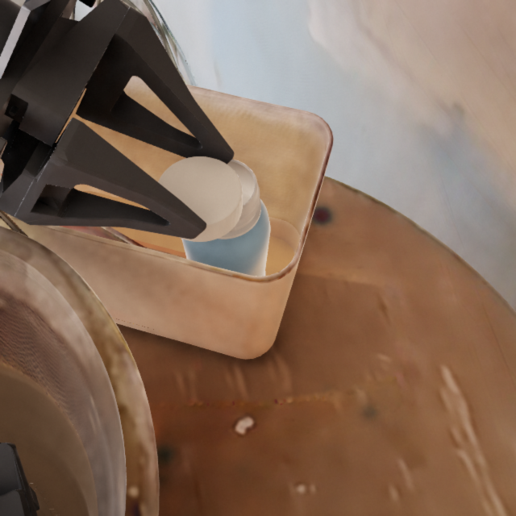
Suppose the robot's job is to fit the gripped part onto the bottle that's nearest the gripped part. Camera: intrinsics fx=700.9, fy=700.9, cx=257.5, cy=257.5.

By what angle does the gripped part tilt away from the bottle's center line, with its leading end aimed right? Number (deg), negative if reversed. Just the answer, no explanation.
-1

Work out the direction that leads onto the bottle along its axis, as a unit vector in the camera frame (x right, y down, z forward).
[-0.01, 0.51, 0.86]

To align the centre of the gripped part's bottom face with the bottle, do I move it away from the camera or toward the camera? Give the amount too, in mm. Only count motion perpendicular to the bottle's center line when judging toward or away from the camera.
12.9 mm away

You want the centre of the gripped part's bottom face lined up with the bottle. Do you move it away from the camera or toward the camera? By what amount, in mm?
12.9 mm away

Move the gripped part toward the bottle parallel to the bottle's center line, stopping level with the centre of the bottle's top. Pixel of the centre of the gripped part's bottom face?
[200, 207]

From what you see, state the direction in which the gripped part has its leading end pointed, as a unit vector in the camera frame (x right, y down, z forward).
[-0.02, 0.50, 0.87]

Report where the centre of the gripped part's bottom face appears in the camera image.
[200, 206]

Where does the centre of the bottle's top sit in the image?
[222, 184]

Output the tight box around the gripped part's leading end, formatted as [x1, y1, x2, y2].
[158, 172, 242, 242]

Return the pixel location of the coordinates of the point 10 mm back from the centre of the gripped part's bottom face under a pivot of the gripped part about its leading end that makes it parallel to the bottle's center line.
[199, 194]
